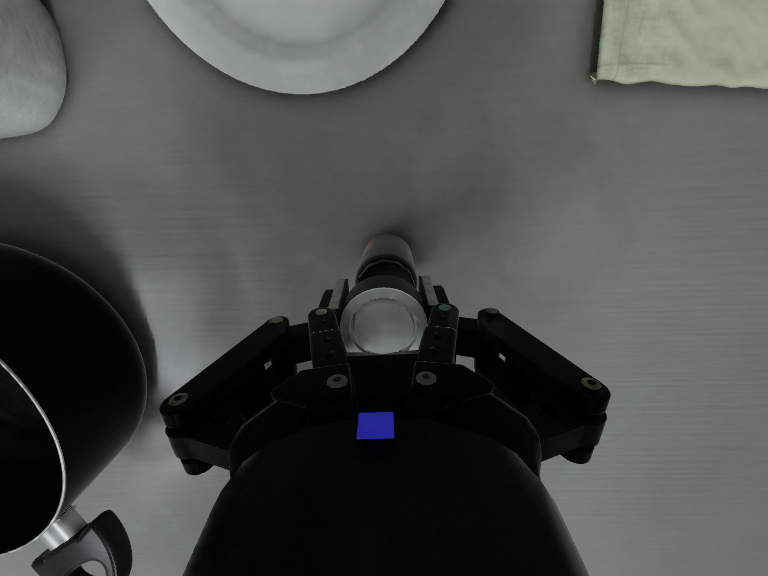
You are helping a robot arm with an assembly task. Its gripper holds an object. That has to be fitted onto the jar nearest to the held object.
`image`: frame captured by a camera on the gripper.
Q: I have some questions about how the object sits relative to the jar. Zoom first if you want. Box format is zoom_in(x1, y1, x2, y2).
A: zoom_in(310, 230, 440, 360)
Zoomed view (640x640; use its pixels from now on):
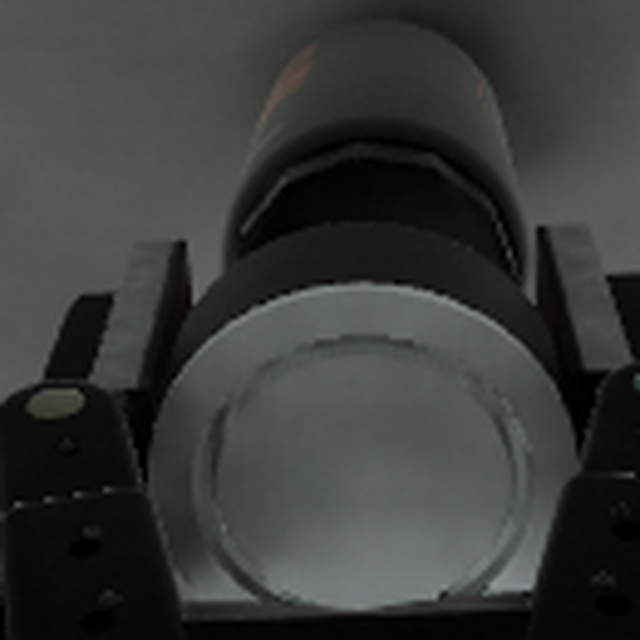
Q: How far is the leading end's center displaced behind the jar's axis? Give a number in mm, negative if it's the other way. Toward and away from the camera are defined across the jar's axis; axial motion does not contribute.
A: 0
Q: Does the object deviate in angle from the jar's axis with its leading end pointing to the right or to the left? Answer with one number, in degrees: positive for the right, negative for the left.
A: -1
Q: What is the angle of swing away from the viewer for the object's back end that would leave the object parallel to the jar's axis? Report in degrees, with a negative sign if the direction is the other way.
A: -5
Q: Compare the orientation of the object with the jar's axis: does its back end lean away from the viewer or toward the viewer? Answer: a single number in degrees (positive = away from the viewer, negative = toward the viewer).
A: 5
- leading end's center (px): (364, 404)
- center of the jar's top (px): (373, 295)
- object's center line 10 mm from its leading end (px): (363, 452)
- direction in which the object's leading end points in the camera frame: [0.01, -0.41, 0.91]
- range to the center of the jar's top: 20.2 cm
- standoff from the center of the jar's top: 34 mm
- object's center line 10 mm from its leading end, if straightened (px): (362, 444)
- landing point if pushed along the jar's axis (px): (370, 297)
